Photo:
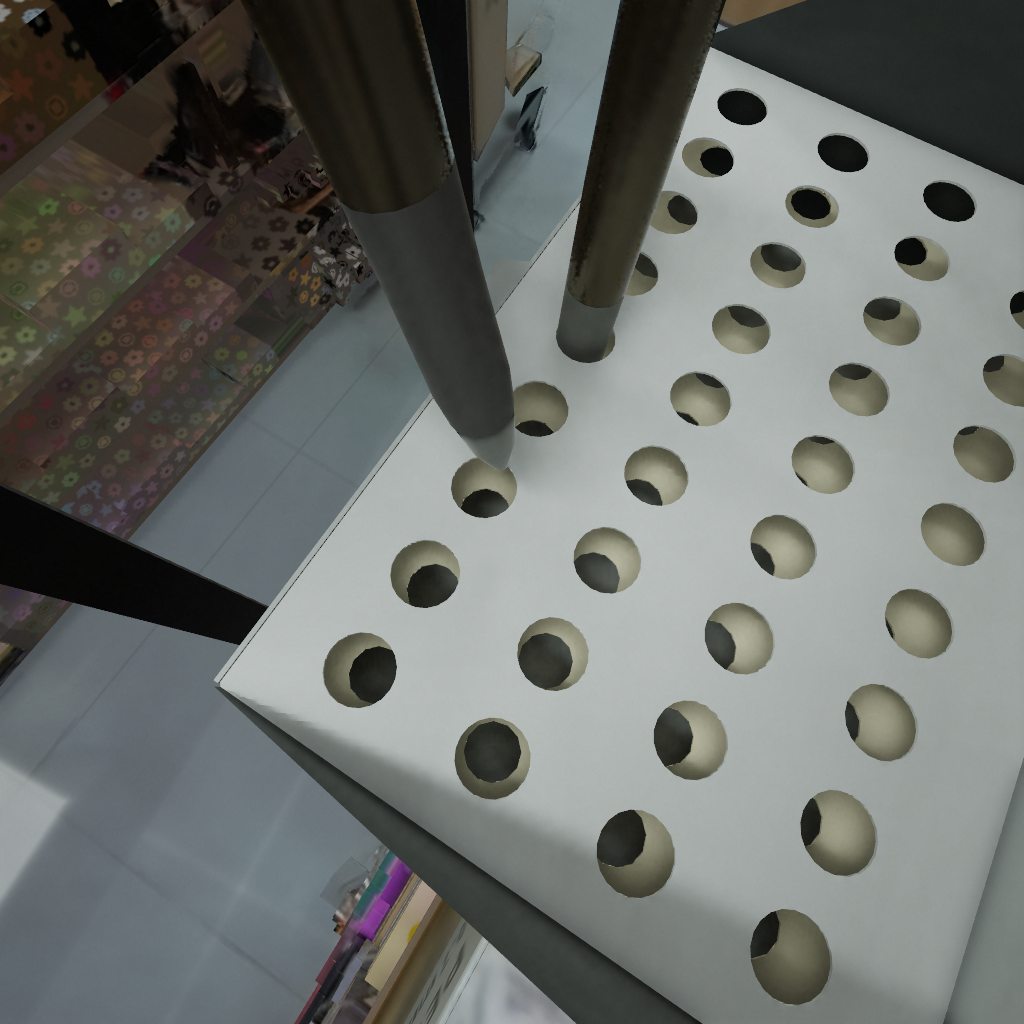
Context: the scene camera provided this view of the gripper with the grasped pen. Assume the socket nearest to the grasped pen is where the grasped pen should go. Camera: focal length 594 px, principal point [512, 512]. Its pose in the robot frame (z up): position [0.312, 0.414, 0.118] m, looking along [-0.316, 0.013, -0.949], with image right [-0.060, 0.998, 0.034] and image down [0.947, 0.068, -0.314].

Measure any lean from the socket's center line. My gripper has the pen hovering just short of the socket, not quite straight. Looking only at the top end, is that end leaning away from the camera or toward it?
Away from the camera.

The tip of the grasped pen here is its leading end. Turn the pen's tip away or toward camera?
away

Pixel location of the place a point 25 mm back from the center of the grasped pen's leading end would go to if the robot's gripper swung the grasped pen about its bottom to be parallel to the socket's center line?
[504, 384]

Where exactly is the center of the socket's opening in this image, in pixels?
[484, 486]

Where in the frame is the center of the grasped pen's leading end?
[501, 464]

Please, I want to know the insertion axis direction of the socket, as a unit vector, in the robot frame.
[0.00, 0.00, -1.00]

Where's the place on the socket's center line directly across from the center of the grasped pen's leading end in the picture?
[483, 460]

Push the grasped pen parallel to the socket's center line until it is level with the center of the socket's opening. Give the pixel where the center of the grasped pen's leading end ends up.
[500, 489]

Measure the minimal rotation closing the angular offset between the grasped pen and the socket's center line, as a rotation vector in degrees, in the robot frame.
[-12, 8, 0]

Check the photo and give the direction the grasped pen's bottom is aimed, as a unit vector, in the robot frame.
[0.13, 0.21, -0.97]

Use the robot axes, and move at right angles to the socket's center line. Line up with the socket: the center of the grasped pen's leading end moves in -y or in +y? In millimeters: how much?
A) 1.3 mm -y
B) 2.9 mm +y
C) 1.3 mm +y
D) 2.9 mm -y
D

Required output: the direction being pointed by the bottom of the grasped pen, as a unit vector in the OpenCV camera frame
[0.17, 0.44, 0.88]

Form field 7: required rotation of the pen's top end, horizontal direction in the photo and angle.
Right, 12°

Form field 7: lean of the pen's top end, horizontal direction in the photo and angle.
Left, 12°

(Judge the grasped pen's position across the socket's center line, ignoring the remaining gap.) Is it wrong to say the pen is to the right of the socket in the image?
No

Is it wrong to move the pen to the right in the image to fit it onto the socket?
Yes

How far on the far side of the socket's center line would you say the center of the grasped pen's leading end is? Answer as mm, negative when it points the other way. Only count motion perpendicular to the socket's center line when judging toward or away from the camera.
-0.6
